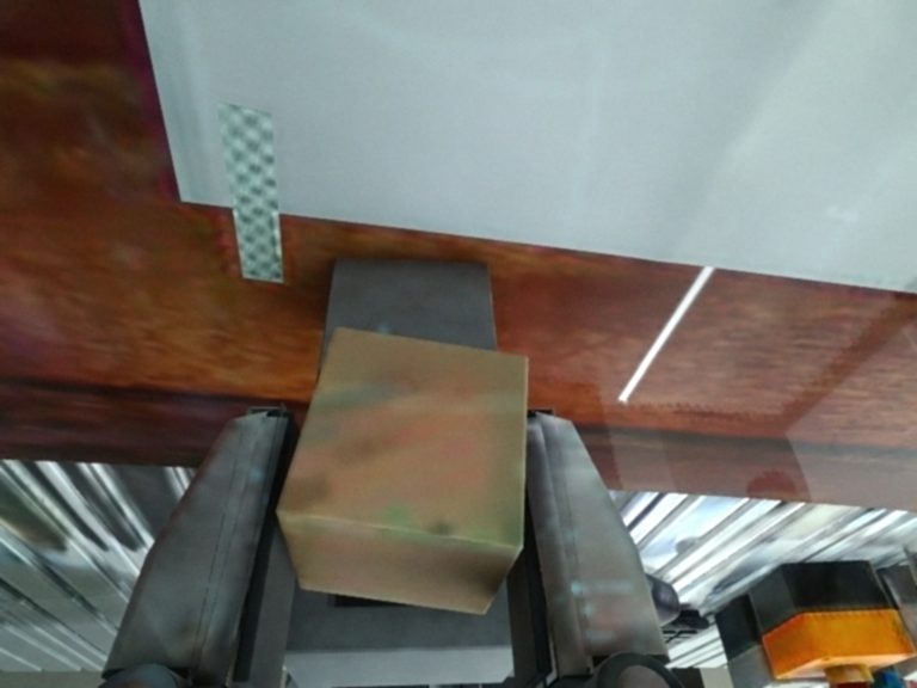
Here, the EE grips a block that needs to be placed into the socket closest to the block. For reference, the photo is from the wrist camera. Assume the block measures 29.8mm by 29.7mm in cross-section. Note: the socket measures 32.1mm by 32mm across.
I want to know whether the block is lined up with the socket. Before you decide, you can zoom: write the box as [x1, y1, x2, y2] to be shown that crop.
[240, 290, 610, 660]
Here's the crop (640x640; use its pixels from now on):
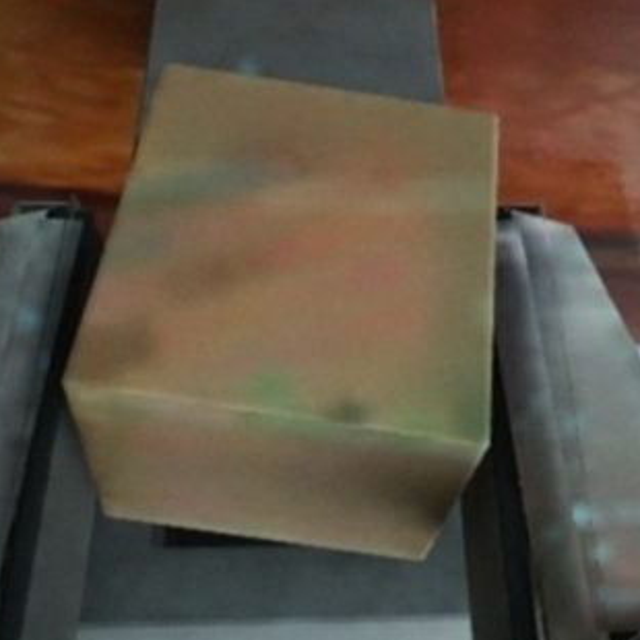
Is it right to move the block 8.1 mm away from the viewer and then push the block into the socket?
Not yet. Turn the block 8° anticlockwise, as seen from its tail end. Then make that move, and slide it straight in.
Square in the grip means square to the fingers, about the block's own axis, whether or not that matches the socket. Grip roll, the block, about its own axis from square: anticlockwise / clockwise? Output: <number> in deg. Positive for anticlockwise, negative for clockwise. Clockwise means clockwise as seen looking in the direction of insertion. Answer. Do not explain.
-8
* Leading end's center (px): (289, 385)
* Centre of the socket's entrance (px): (290, 412)
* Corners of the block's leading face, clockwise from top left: (177, 237), (442, 277), (423, 562), (101, 517)
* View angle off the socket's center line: 22°
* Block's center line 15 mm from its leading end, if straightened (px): (292, 315)
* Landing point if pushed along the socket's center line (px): (284, 476)
